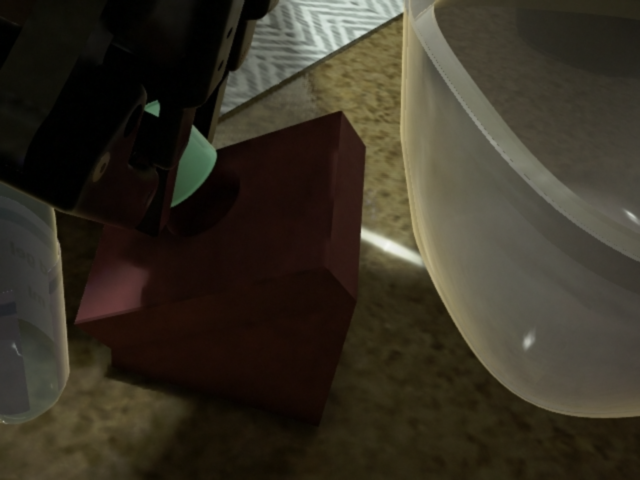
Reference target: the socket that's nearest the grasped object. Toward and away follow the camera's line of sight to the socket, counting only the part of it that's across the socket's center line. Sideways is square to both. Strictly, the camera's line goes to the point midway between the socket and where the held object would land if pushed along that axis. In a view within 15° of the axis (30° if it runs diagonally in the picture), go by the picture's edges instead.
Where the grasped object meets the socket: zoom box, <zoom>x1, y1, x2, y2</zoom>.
<zoom>110, 80, 290, 260</zoom>
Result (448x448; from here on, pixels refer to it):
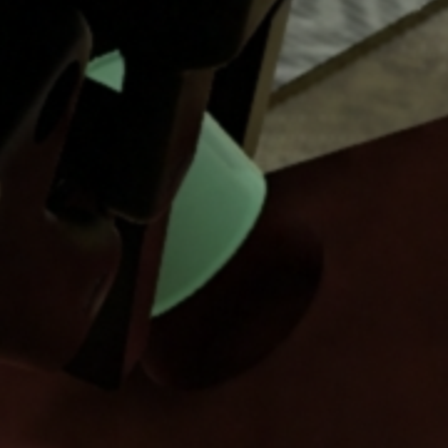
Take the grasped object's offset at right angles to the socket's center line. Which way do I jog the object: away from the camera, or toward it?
toward
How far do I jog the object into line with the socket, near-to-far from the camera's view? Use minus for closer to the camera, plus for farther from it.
-3 mm
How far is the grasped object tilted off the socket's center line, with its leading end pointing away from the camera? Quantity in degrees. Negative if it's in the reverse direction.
-13
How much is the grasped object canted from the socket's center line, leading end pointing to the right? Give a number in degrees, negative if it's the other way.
0
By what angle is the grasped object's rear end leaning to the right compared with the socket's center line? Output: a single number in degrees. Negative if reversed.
0
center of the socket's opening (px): [228, 296]
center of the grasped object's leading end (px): [187, 245]
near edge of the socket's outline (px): [277, 346]
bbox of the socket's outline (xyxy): [137, 207, 323, 390]
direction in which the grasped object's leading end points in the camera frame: [0.57, 0.63, 0.53]
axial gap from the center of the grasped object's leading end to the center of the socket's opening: 7 mm
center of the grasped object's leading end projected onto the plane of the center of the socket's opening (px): [221, 280]
